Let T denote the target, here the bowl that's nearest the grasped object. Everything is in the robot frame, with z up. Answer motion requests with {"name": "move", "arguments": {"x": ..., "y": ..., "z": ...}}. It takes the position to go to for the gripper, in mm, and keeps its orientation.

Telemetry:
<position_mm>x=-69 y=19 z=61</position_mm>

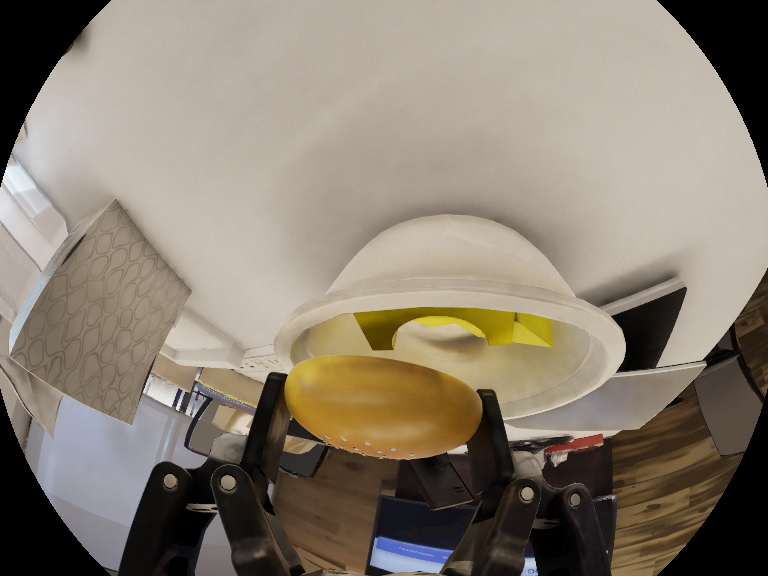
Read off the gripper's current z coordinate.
61
